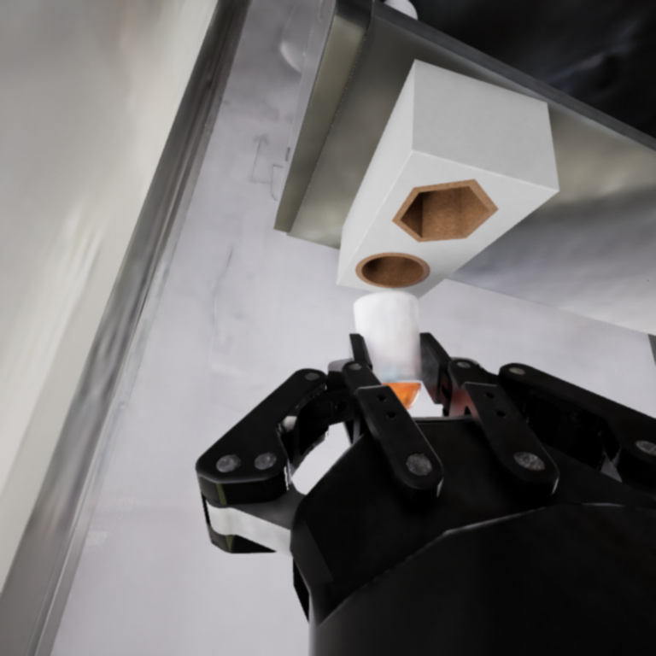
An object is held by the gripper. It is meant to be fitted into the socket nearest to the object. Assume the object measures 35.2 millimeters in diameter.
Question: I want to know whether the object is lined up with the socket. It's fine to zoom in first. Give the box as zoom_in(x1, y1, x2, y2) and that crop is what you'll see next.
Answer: zoom_in(290, 210, 500, 420)
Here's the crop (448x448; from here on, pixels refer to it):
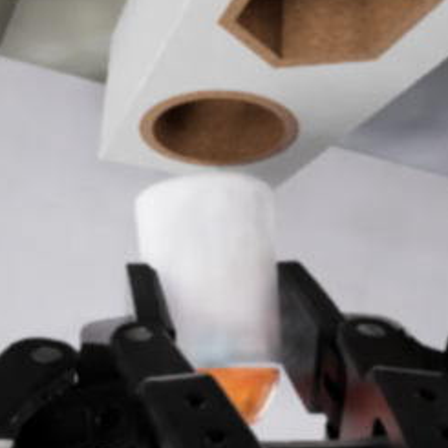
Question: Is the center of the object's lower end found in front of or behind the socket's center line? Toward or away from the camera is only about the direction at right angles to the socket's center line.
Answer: in front
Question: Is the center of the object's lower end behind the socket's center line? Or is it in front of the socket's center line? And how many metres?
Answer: 0.0073 m in front
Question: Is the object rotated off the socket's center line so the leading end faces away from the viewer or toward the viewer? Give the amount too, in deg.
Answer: 4.7° toward
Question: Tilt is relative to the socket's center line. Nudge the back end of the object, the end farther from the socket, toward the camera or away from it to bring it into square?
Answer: Toward the camera
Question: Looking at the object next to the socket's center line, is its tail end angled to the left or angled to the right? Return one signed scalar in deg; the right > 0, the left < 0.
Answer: 7.1
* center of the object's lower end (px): (202, 193)
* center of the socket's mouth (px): (217, 132)
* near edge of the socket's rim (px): (219, 97)
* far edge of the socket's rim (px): (215, 161)
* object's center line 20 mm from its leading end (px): (207, 267)
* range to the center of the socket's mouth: 19.6 cm
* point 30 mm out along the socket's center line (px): (211, 232)
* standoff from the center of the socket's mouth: 0.0220 m
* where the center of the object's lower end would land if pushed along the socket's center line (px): (206, 119)
